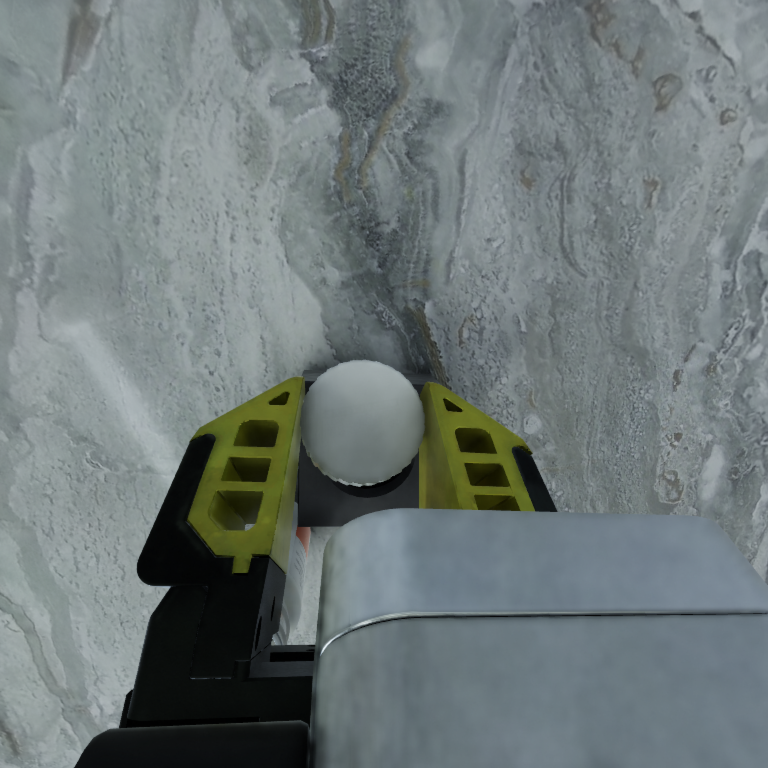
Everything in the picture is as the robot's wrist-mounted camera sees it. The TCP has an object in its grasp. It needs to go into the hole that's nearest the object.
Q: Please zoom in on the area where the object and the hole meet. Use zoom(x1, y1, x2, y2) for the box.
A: zoom(150, 170, 540, 560)
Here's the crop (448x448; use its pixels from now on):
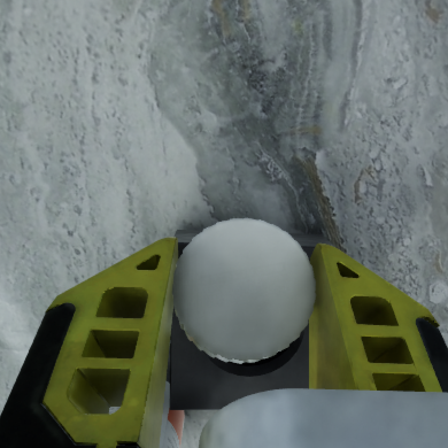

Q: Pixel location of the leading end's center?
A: [241, 295]

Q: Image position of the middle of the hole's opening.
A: [251, 326]

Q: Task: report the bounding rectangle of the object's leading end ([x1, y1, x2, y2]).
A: [173, 231, 306, 363]

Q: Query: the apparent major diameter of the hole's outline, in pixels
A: 108

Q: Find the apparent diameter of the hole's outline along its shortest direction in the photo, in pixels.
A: 101

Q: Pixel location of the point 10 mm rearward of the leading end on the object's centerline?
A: [244, 289]

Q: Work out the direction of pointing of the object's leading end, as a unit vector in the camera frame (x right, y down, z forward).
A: [-0.14, 0.26, 0.96]

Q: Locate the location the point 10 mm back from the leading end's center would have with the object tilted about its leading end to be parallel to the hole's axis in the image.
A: [242, 305]

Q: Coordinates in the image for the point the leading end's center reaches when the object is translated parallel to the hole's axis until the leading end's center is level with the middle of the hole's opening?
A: [237, 267]

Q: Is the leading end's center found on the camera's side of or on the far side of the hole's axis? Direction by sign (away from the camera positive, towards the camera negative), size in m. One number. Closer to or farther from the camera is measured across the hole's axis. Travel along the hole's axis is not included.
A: -0.0243

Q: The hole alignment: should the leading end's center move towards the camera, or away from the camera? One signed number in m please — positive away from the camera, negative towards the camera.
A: 0.0243

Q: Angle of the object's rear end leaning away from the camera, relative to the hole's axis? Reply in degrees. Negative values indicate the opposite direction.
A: -27

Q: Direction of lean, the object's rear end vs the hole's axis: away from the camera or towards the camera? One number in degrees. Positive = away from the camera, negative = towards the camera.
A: -27

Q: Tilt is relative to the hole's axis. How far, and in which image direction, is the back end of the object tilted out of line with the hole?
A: 6° to the right

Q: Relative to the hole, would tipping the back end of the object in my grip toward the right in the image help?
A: No

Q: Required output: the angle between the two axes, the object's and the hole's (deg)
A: 28
